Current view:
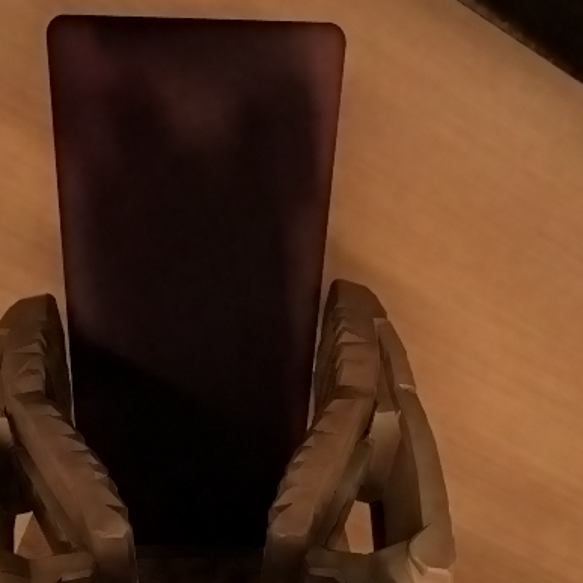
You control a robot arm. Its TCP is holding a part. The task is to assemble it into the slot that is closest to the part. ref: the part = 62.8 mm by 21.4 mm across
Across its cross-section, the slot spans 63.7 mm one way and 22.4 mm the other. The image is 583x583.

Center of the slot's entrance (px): (196, 537)
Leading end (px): (189, 531)
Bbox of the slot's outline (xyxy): [87, 517, 303, 559]
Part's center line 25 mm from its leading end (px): (190, 457)
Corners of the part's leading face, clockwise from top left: (93, 513), (286, 517), (292, 551), (85, 547)
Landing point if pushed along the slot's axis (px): (190, 538)
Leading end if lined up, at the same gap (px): (196, 531)

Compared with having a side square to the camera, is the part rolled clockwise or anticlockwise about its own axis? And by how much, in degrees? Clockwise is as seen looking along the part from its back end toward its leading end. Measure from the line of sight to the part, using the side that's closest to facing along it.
0 degrees

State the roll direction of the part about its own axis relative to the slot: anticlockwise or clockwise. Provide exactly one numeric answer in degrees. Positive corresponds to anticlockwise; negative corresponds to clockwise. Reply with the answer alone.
1

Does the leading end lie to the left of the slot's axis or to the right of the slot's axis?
Left

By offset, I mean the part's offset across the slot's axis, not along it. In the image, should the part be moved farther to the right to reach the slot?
Yes

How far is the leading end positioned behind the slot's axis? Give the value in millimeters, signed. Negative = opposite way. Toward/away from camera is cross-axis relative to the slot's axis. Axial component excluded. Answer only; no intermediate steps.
-0.2

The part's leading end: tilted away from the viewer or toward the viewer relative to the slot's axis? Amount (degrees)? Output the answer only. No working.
0 degrees

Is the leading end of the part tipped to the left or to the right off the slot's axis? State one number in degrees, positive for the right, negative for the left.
-3

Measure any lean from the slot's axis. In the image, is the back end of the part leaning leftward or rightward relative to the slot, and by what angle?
Rightward, 3°
